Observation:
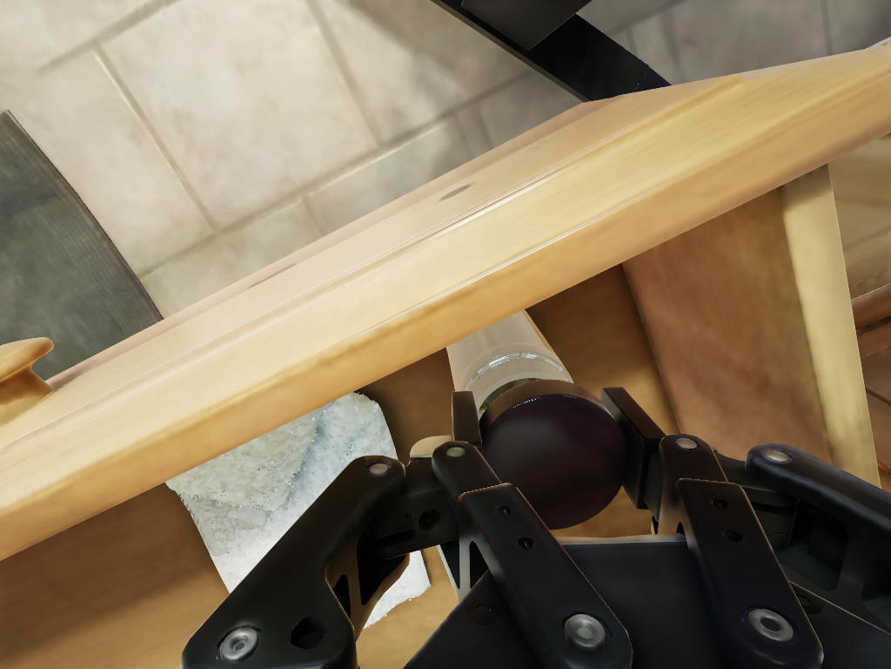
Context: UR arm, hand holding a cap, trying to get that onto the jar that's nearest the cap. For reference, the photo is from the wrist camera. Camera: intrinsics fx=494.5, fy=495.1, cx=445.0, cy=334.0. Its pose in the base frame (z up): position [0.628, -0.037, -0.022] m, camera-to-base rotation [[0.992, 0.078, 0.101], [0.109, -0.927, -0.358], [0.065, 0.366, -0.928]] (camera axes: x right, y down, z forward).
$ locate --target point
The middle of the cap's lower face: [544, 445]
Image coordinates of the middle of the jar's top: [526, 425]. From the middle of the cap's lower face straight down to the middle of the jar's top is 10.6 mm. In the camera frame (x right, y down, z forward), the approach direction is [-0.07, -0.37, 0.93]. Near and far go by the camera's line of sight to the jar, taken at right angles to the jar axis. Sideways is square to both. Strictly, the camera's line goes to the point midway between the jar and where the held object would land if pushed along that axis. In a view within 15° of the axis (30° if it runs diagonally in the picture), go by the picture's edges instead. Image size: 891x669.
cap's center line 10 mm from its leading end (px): [550, 462]
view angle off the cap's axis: 31°
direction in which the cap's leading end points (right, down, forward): [-0.01, -0.28, 0.96]
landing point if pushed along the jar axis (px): [535, 426]
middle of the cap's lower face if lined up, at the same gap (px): [533, 443]

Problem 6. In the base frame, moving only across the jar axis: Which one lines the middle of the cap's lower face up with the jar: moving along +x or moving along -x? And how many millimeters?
-x, 3.4 mm

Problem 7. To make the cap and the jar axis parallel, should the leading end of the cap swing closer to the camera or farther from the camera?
closer

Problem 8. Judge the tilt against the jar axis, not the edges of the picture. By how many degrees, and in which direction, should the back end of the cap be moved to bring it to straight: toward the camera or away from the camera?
6°, away from the camera

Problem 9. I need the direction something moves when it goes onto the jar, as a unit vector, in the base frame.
[0.00, 0.00, -1.00]

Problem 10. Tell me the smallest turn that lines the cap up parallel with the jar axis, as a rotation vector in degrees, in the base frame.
[5, 4, 0]

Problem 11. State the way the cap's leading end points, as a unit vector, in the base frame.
[0.07, -0.08, -0.99]

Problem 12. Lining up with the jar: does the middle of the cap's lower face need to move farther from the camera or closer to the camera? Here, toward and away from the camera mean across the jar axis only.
closer

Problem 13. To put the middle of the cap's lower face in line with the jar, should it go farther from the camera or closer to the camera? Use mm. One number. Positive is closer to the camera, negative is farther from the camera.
2.1

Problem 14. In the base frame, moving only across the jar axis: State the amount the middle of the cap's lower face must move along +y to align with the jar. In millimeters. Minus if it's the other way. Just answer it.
0.5
